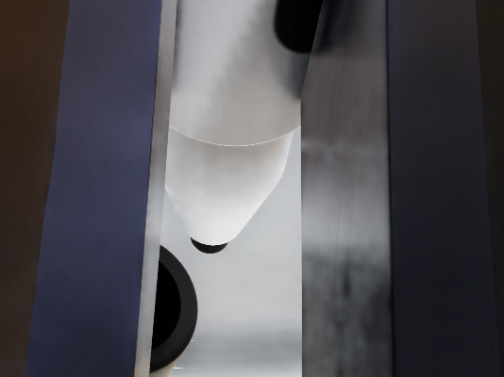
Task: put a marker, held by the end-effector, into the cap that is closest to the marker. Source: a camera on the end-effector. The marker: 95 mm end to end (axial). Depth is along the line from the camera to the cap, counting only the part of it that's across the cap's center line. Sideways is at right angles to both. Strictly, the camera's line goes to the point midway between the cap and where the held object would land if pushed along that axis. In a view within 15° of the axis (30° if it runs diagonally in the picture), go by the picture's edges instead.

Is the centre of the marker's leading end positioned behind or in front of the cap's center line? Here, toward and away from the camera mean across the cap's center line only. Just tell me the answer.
Behind
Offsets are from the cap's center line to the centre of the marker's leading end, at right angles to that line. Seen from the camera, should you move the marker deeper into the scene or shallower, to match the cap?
Shallower
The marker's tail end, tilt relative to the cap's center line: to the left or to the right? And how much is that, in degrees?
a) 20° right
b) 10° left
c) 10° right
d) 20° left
b
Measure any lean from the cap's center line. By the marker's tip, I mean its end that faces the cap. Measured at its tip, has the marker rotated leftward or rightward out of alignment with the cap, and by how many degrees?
Rightward, 10°
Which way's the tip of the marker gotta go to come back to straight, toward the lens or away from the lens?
Toward
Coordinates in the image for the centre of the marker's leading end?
[208, 246]
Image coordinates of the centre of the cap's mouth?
[123, 298]
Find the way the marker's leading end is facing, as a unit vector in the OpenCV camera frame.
[-0.06, 0.54, 0.84]
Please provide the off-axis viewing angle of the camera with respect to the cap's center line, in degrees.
28°
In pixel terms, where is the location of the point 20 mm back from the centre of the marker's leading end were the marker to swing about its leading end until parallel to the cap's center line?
[318, 57]
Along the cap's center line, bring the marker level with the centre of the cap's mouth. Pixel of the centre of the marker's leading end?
[183, 289]
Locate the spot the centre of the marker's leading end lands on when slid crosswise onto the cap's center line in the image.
[144, 256]
